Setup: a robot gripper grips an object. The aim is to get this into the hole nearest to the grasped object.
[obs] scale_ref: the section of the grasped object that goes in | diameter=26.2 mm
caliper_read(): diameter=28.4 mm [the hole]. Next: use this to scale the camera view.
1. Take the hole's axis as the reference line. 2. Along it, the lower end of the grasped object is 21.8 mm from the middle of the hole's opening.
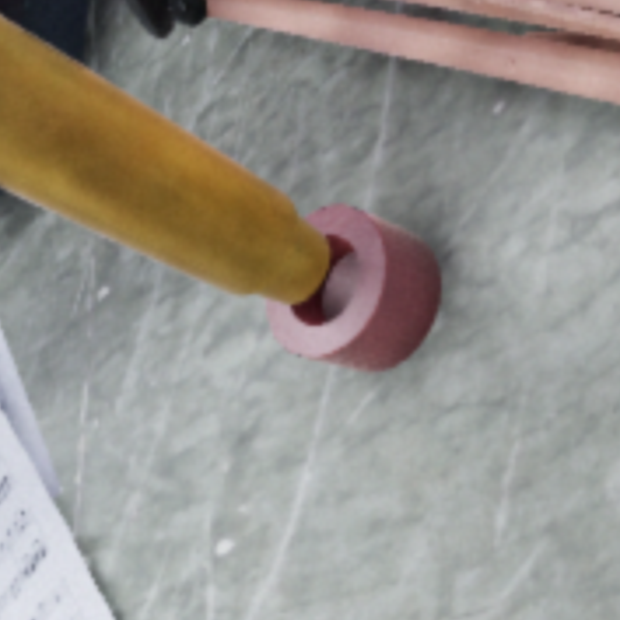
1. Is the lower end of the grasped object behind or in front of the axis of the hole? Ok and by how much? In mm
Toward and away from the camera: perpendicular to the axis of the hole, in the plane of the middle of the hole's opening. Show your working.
Leading end at (298, 266), hole at (322, 280)
Gap along the axis ≈ 21.8 mm
Pushed straight in, it lands at (342, 281)
Its miss has a component of 18.8 px toward the viewer
Scale that way ≈ 2.42 px/mm
Offset = 18.8 / 2.42 = 7.8 mm
=> in front, 7.8 mm

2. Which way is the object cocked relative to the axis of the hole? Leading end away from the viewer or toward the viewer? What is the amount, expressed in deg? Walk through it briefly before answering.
If it were straight, the object would be seen about 42° from end-on
It's seen about 42° from end-on
Its rear end leans 42 - 42 = 0°
=> 0°

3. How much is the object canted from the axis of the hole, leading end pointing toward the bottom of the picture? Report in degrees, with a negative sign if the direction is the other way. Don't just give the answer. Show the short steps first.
Leading end at (298, 266)
50 mm back along its center line: (183, 203)
If it were straight, that would be at (175, 222)
The difference has a component of 20.2 px toward the top of the picture
At about 3.99 px/mm, that's 20.2 / 3.99 = 5.1 mm
Its rear end leans asin(5.1 / 50) = 6° that way, so its leading end points toward the bottom of the picture
=> 6
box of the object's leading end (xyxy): [266, 227, 331, 305]
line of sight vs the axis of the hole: 40°
